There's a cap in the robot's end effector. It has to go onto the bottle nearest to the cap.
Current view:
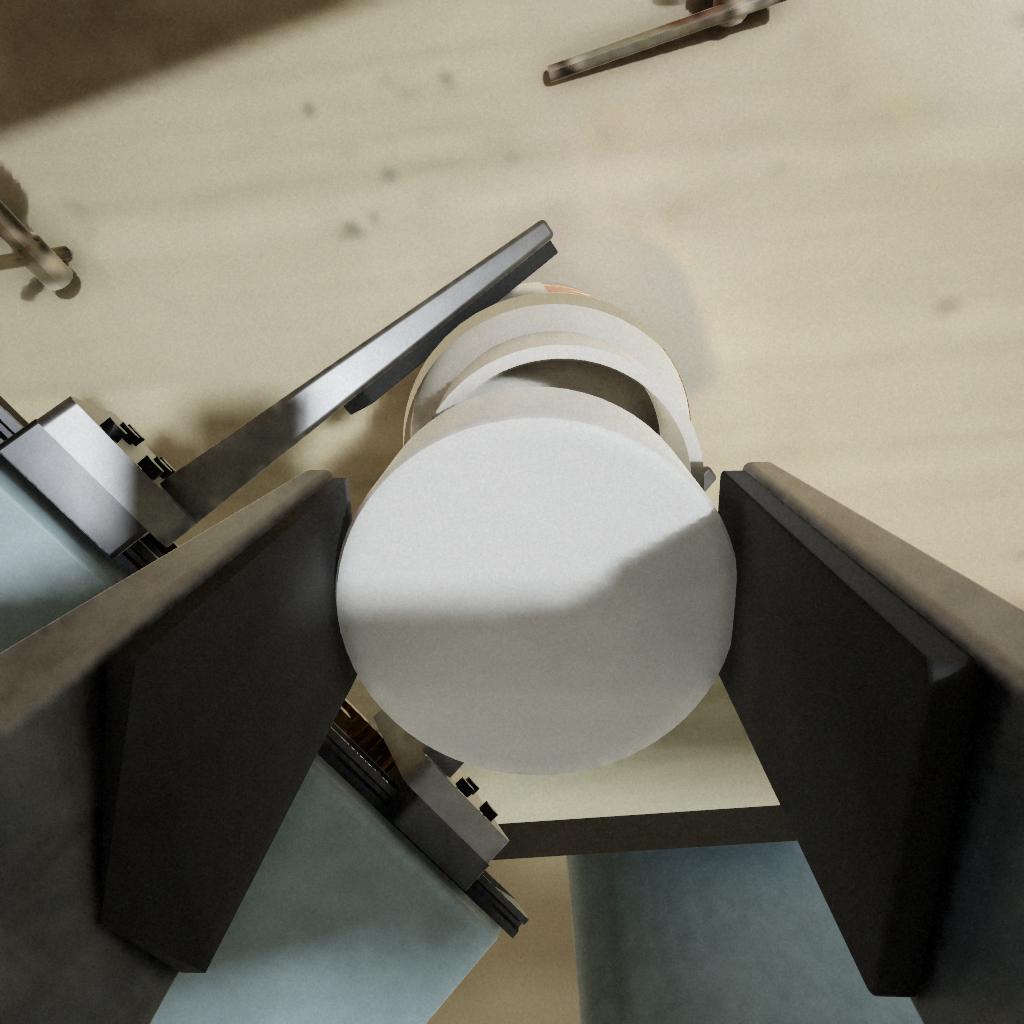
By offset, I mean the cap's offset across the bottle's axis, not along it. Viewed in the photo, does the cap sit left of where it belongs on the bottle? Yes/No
Yes
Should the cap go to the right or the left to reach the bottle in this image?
The right
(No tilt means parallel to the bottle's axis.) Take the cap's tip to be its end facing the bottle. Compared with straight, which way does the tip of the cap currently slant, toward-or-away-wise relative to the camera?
Away from the camera
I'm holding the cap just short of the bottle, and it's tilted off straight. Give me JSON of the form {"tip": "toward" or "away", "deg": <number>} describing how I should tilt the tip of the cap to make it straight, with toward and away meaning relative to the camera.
{"tip": "toward", "deg": 1.7}
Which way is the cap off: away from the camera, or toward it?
away
